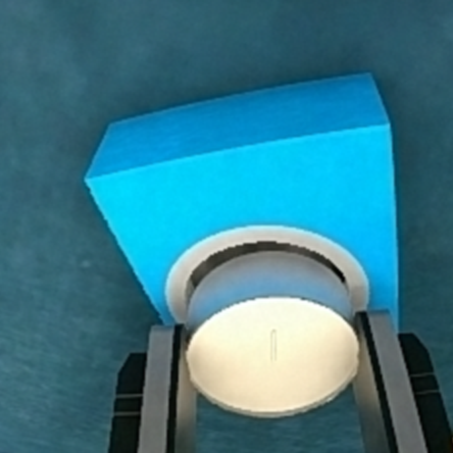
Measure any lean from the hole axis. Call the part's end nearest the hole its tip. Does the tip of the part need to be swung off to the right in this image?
Yes.
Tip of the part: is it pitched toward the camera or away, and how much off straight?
Away, 10°
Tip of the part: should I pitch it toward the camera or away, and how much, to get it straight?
Toward, 10°
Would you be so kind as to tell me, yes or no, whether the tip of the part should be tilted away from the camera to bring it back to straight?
No
